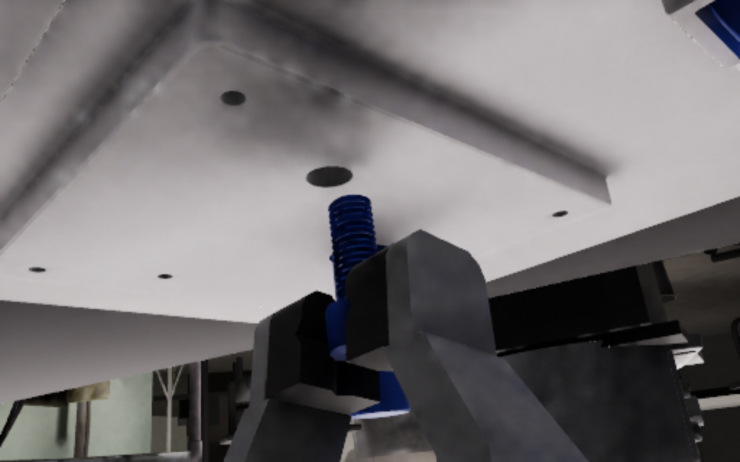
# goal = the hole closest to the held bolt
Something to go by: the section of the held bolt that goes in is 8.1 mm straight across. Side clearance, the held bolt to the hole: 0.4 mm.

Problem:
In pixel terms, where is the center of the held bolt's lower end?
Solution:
(349, 204)

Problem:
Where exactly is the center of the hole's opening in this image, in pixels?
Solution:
(329, 177)

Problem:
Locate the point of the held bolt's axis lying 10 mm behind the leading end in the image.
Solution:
(355, 252)

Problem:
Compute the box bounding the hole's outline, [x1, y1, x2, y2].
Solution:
[306, 167, 352, 187]

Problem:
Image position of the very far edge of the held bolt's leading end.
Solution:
(350, 214)

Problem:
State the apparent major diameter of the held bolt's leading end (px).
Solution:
43

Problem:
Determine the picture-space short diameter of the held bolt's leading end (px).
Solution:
21

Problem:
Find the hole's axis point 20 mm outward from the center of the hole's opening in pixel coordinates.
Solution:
(337, 276)

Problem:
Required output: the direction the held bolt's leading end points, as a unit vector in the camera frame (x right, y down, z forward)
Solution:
[-0.12, -0.89, 0.44]

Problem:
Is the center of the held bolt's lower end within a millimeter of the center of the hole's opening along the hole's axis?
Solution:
no

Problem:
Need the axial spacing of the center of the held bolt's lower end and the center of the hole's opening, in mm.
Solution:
7

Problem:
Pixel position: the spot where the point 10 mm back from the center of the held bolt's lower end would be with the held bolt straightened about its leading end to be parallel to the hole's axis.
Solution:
(354, 254)

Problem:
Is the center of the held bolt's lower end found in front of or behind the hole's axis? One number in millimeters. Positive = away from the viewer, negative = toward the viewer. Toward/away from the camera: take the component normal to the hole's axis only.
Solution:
-2

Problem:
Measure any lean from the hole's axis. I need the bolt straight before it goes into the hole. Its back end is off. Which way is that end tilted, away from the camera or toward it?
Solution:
Toward the camera.

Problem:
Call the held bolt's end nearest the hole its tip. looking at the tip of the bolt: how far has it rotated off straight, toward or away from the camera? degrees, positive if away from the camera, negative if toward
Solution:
+5°

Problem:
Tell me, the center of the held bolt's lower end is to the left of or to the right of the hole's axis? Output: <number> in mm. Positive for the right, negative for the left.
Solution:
3

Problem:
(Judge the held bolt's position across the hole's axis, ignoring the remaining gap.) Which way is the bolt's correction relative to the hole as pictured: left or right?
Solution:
Left
